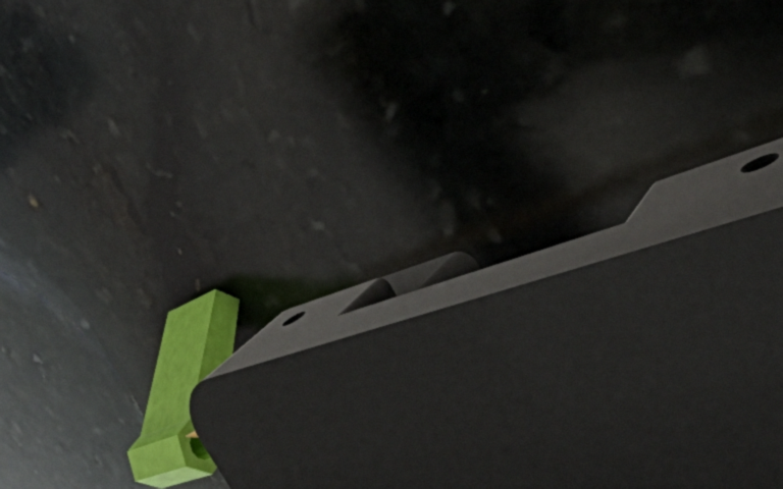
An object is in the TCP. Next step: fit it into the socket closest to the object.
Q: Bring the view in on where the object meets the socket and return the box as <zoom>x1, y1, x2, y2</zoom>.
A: <zoom>140, 379, 250, 489</zoom>
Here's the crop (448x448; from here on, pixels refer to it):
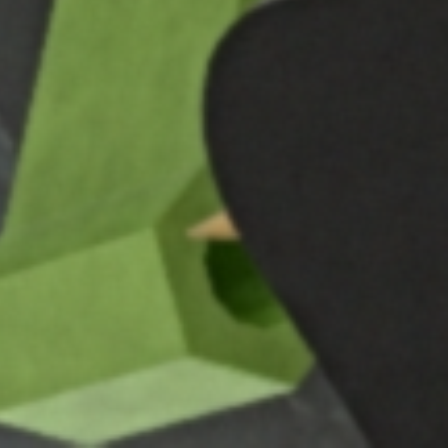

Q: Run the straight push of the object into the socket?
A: Not yet. Tilt the object's tail end 2.8 degrees toward the top of the picture, pivoting on its leading end. Shift the object 3.5 mm toward the bottom of the picture and 5.9 mm away from the viewer. Then guide it straight in.

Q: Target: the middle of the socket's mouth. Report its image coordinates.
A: x=260, y=261

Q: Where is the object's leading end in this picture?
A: x=189, y=233

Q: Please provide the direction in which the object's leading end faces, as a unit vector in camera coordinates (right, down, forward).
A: [-0.71, 0.27, 0.65]

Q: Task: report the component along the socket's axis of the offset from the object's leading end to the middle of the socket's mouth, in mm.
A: 1.0 mm

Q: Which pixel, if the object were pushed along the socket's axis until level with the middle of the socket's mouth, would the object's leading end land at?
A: x=181, y=236
